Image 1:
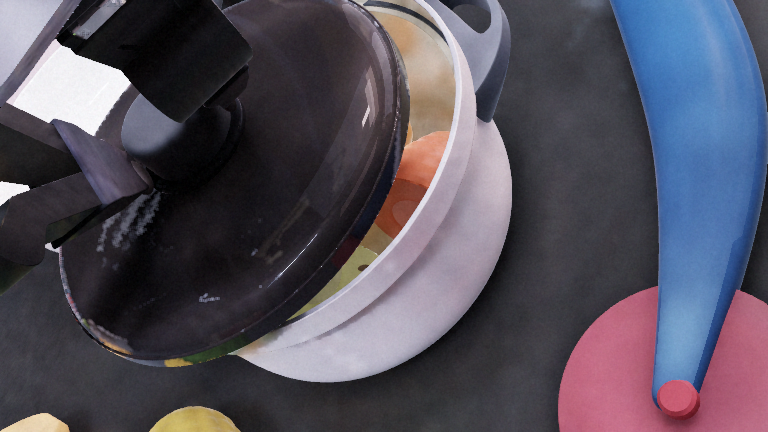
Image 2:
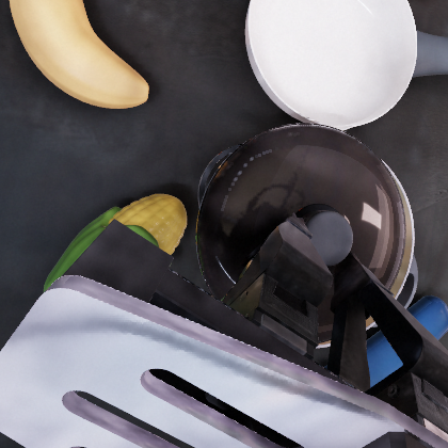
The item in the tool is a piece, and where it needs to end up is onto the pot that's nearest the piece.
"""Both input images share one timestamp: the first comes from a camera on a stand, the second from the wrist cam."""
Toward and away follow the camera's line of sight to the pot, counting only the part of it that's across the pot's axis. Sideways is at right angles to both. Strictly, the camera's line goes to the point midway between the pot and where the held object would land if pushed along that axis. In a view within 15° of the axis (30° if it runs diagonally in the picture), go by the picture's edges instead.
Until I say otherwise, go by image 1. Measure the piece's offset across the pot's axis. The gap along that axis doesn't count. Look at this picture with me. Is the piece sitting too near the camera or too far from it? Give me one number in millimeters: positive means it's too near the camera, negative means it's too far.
-1.2 mm

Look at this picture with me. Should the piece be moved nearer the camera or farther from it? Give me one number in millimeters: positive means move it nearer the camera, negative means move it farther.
+1.2 mm

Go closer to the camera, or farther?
Closer.

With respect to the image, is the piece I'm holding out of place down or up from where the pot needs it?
down

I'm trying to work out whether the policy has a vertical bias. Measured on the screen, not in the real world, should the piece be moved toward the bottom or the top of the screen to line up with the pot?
Top

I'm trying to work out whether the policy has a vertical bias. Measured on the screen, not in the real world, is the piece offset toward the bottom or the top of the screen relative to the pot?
Bottom

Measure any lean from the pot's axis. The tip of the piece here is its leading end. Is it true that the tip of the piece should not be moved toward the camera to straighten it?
Yes
